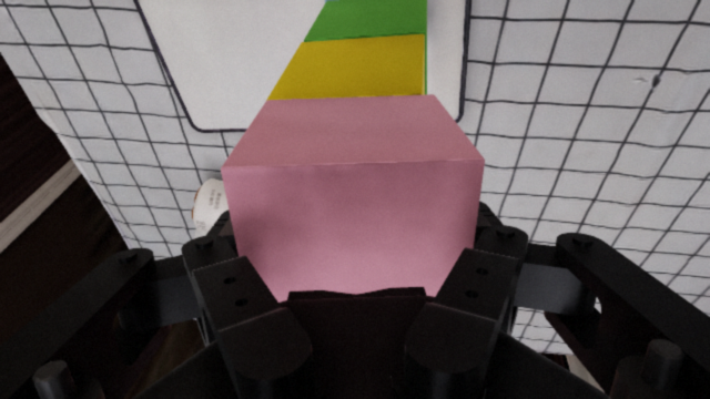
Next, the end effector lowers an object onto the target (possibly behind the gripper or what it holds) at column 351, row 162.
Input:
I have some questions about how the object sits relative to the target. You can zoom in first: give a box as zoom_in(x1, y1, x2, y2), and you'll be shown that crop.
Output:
zoom_in(180, 20, 550, 390)
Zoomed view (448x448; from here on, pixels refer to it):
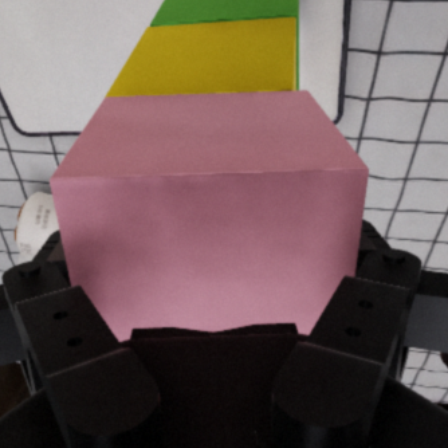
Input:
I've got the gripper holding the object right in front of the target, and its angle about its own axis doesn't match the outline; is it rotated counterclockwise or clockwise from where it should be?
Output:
It's rotated 4° clockwise from where it should be.
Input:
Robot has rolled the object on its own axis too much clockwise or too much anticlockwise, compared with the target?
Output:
clockwise
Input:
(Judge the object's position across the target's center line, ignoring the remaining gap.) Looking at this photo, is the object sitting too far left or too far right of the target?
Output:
It's sitting too far right.
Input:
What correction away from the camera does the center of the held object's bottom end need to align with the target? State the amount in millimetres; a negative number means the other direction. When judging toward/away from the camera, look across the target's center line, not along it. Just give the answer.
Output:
6.4
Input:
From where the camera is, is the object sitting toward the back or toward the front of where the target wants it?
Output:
front
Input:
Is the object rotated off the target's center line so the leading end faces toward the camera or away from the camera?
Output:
Away
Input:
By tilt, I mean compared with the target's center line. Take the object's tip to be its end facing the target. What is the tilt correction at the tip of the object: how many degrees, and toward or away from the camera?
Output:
16° toward the camera
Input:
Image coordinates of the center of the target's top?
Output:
(207, 172)
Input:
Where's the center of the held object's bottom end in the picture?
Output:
(209, 186)
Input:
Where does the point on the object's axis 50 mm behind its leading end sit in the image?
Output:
(212, 259)
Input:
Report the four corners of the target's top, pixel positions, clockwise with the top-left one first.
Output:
(102, 96), (294, 88), (295, 236), (142, 234)
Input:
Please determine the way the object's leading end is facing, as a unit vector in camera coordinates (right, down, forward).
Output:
[-0.02, -0.47, 0.88]
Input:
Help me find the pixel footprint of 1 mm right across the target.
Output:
2.4
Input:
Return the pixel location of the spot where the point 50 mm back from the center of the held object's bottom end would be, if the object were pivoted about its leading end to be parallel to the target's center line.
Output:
(186, 290)
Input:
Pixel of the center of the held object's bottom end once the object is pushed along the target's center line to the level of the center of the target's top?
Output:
(215, 161)
